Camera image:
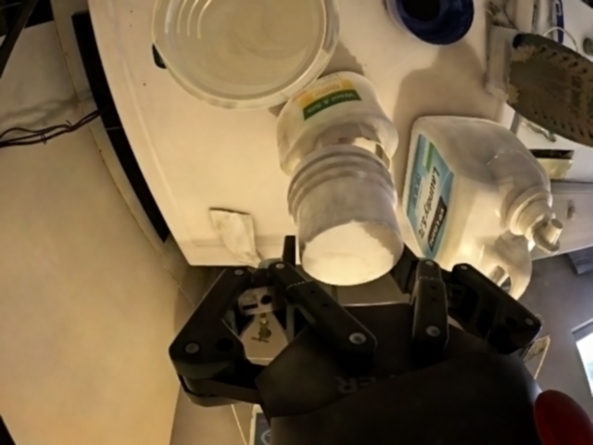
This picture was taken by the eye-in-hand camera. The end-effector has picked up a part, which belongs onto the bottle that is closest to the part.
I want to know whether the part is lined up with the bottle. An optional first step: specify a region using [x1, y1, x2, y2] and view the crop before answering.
[240, 70, 450, 280]
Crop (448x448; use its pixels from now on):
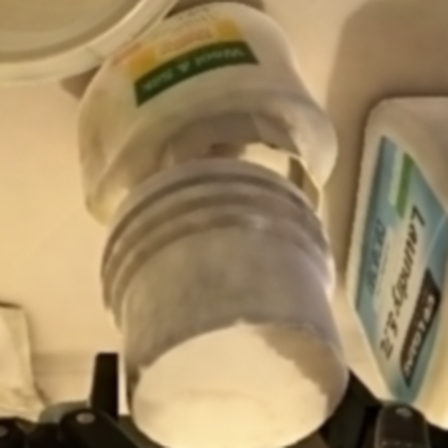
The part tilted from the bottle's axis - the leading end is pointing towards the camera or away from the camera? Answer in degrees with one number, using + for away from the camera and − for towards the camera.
0
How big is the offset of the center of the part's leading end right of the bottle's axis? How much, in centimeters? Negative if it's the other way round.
-1.26
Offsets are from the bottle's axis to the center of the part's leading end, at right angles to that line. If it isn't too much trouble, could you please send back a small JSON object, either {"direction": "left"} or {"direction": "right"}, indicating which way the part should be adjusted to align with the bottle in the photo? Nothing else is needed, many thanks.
{"direction": "right"}
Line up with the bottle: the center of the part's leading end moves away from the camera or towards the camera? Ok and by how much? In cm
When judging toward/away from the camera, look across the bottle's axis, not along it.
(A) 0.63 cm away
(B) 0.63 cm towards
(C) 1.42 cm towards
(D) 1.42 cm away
A
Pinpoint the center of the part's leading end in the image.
(213, 253)
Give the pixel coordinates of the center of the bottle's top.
(241, 217)
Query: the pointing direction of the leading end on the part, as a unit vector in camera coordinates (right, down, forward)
[0.01, -0.70, 0.72]
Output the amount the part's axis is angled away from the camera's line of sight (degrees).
38°
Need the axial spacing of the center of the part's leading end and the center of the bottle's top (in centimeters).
2.62 cm
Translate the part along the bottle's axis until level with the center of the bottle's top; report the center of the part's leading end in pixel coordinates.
(205, 211)
